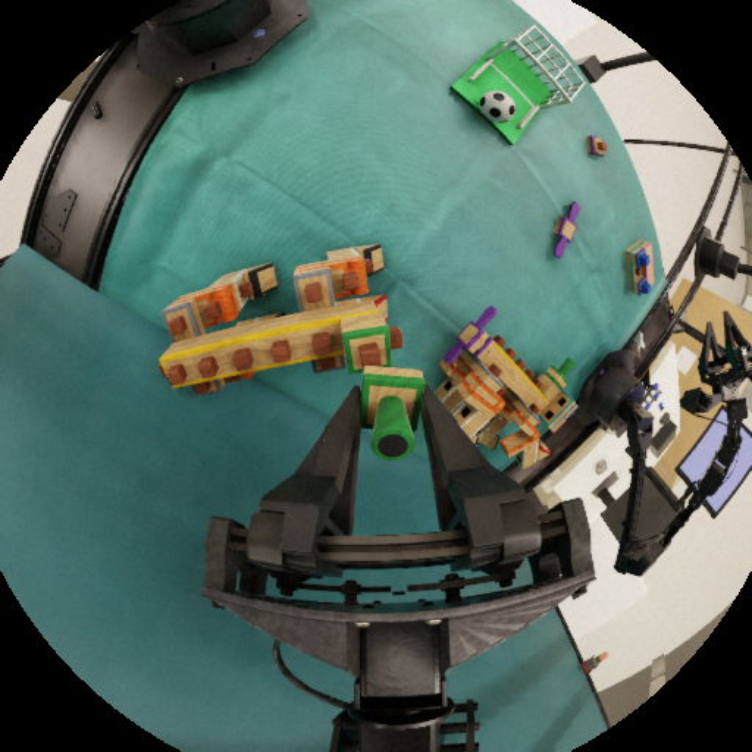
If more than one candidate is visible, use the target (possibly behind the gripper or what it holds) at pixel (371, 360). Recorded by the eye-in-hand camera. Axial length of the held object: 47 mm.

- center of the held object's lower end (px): (390, 392)
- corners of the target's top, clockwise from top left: (360, 353), (380, 350), (381, 366), (363, 370)
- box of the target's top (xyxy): [360, 350, 381, 370]
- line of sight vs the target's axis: 31 deg
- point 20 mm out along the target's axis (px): (377, 376)
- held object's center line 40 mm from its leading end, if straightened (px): (409, 441)
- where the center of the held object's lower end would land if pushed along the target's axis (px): (379, 363)
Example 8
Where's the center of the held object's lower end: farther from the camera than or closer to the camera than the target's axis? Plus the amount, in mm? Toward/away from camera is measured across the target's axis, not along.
farther, 4.4 mm
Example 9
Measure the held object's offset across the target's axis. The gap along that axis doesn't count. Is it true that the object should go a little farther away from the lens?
No
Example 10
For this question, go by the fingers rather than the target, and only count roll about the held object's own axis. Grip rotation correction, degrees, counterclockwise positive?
+9°
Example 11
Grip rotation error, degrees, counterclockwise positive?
-9°
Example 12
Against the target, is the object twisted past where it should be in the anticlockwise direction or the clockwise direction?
clockwise
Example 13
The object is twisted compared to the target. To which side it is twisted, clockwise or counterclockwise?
Clockwise
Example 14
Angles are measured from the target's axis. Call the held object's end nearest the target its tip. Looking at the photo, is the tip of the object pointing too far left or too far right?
It's pointing too far right.
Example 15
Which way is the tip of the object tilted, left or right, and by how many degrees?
Right, 9 degrees
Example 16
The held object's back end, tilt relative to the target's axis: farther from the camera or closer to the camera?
closer
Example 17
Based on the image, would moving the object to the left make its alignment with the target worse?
No
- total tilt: 13 deg
